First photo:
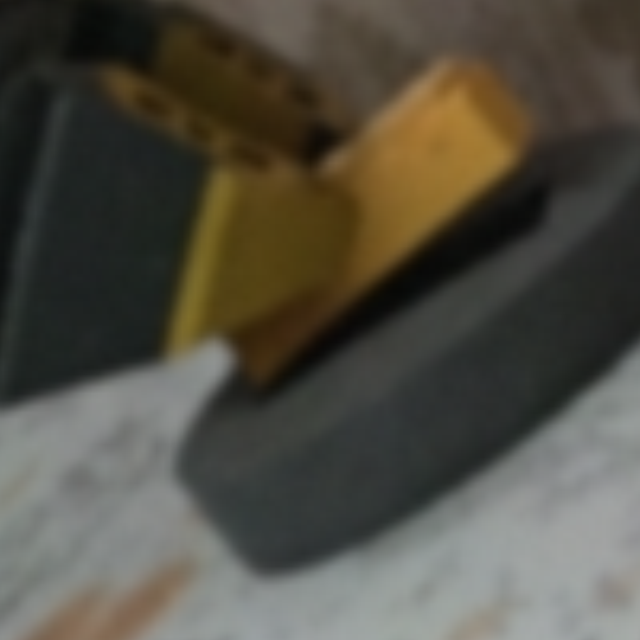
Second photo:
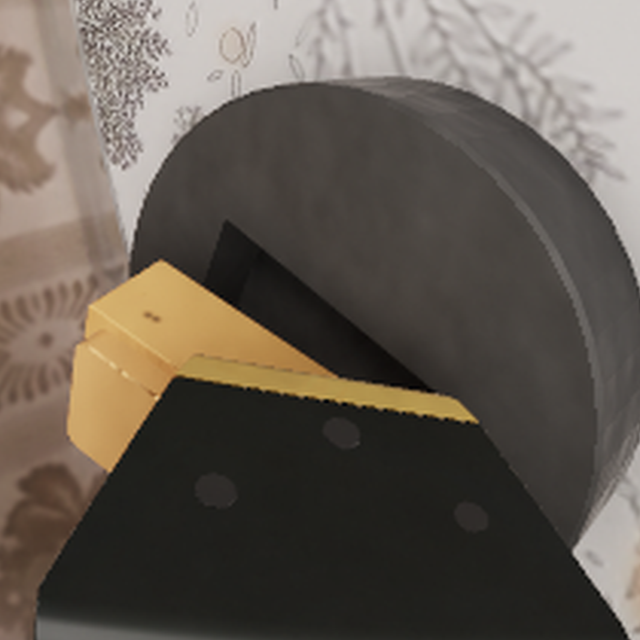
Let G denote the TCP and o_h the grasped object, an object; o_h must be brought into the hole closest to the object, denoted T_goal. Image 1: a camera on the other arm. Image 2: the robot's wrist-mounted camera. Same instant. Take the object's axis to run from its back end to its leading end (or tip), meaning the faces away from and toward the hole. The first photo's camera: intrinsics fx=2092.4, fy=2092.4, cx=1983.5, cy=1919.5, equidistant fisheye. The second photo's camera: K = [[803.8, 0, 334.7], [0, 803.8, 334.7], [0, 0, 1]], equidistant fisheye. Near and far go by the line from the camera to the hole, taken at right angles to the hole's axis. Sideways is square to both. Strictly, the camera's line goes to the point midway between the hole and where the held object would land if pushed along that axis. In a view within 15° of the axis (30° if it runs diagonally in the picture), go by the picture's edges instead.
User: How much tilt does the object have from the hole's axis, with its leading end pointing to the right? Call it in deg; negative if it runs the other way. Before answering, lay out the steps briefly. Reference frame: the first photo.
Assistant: Leading end at (396, 248)
10 mm back along its center line: (366, 216)
If it were straight, that would be at (374, 211)
The difference has a component of 8.4 px to the left
At about 5.49 px/mm, that's 8.4 / 5.49 = 1.5 mm
Its back end leans asin(1.5 / 10) = 9° that way, so its leading end points to the right
So: 9

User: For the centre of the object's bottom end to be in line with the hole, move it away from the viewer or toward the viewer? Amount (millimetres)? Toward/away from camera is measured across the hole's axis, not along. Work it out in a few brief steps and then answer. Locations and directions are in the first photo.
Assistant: The first photo: leading end at (396, 248), hole at (403, 288)
The second photo: leading end at (278, 412), hole at (317, 385)
Let g be the gap along the axis, d the offset away from the first photo's camera, and s the offset to the right in the first photo
s ≈ 2.6 mm
In the first photo it looks 8.2 mm out along the axis: 0.96 g + 0.26 d = 8.2
In the second photo it looks 0.9 mm across the axis (down is positive): 0.66 d - 0.75 s = 0.9
Solving: g = 7.4 mm, d = 4.3 mm
So: 4.3 mm toward

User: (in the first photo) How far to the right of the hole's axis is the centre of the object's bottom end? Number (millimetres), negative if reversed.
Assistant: 2.6
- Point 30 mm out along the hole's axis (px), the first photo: (335, 175)
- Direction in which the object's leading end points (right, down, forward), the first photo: [0.22, 0.26, 0.94]
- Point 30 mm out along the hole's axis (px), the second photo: (202, 449)
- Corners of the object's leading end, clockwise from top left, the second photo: (160, 258), (459, 456), (391, 556), (136, 376)
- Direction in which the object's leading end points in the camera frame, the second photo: [0.49, -0.46, 0.74]
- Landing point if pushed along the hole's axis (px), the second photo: (303, 398)
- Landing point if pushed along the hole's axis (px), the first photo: (412, 275)
